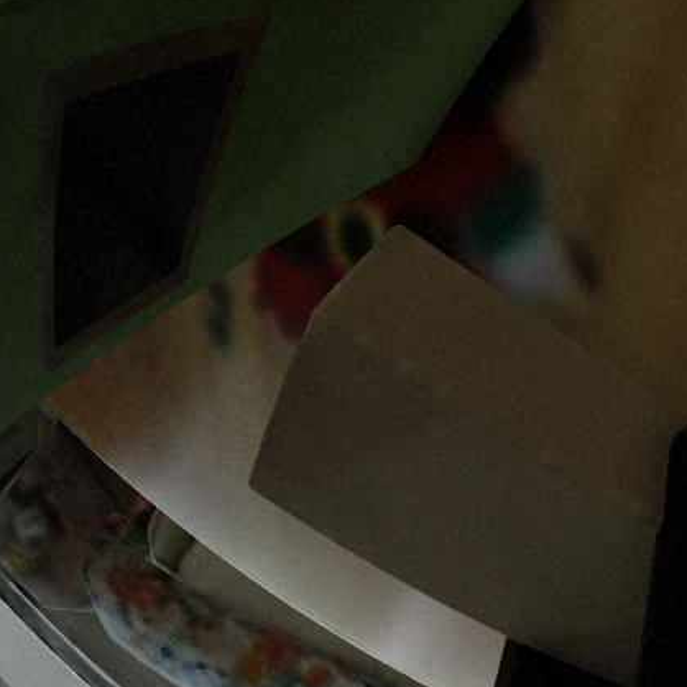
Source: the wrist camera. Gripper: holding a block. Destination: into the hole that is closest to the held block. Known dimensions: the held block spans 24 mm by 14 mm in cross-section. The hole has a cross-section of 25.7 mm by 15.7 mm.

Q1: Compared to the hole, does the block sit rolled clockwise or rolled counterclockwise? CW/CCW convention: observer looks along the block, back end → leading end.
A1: clockwise

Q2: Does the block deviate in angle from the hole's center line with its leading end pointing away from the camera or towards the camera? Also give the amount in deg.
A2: 3.5° towards

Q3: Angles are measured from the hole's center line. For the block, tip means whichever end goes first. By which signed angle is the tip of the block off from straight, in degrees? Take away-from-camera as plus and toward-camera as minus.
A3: -3.5°

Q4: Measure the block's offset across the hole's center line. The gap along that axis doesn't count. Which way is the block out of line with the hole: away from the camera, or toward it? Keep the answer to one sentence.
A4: It is out of line away from the camera.

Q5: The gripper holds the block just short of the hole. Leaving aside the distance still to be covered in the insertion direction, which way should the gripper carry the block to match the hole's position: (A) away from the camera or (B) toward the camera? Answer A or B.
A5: B

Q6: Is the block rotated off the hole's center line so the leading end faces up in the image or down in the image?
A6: down

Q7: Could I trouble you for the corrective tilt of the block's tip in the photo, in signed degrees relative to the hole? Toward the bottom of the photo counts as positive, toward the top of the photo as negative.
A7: -9.0°
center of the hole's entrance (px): (132, 206)
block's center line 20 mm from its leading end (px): (510, 487)
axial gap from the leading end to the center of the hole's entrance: 18.1 mm
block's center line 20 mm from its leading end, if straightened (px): (493, 518)
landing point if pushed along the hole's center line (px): (177, 220)
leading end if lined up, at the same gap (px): (278, 366)
